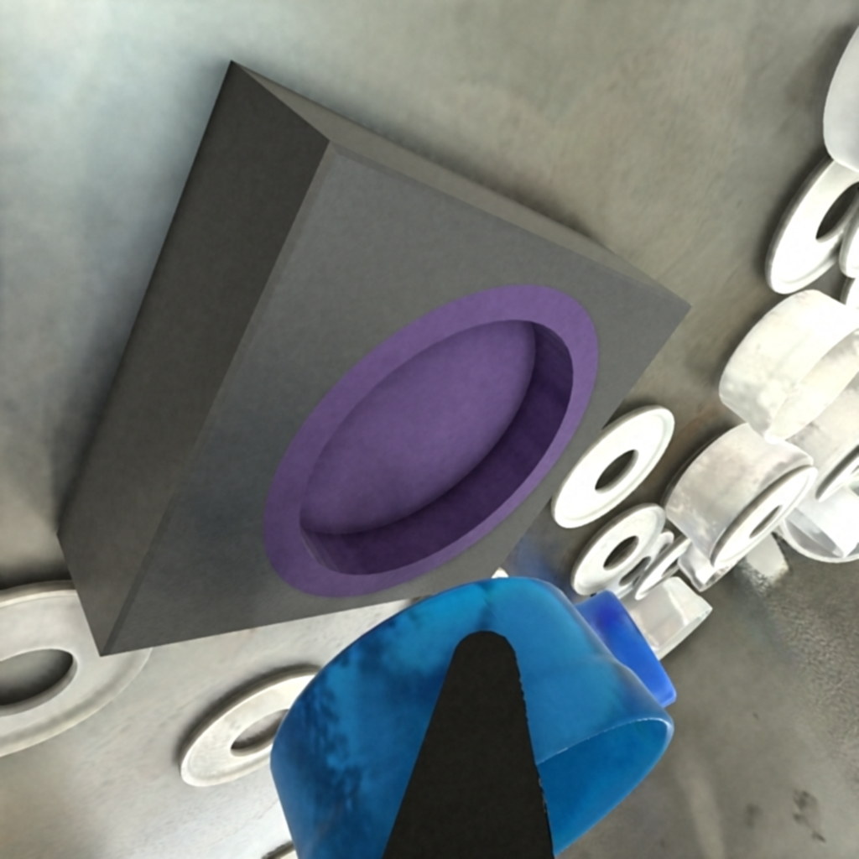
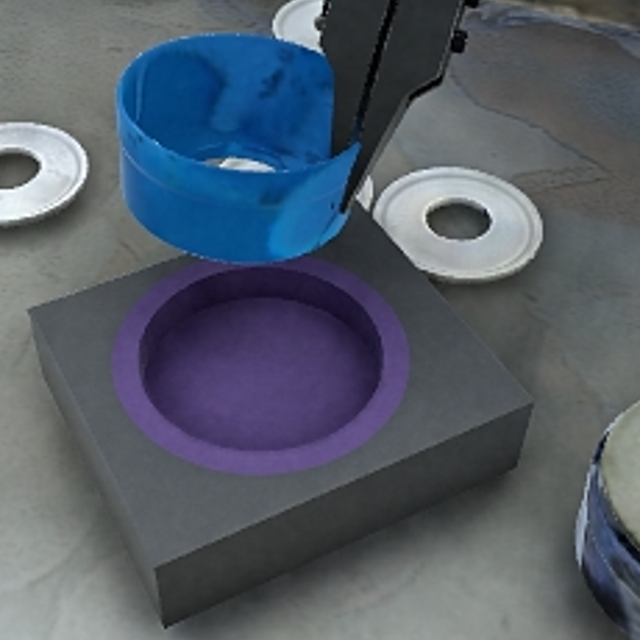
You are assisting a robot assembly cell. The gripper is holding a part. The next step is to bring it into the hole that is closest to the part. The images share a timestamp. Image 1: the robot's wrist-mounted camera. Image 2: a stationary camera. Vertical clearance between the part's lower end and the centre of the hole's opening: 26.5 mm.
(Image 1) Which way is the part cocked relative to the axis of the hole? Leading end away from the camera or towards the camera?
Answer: away
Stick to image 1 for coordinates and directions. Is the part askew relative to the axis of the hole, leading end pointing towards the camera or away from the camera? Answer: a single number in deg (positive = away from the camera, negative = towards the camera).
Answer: 5.9
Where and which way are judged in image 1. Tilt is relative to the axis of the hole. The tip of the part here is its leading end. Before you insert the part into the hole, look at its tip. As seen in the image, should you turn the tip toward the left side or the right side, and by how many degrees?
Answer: The left side, 4.4 degrees
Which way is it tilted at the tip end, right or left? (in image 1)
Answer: right
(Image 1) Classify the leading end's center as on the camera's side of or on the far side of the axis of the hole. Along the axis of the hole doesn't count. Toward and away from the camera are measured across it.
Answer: far side
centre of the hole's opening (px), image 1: (447, 459)
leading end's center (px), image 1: (425, 681)
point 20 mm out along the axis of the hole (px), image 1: (514, 535)
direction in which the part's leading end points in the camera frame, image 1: [-0.46, -0.61, 0.64]
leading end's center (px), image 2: (236, 195)
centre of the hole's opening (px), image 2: (260, 352)
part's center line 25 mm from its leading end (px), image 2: (245, 108)
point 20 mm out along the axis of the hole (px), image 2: (259, 295)
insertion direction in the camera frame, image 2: [0.02, 0.68, 0.74]
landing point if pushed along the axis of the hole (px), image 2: (239, 272)
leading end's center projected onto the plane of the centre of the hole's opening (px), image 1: (350, 569)
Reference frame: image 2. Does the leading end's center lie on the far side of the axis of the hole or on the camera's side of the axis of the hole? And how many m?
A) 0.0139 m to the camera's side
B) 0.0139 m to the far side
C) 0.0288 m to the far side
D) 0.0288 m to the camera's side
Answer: C
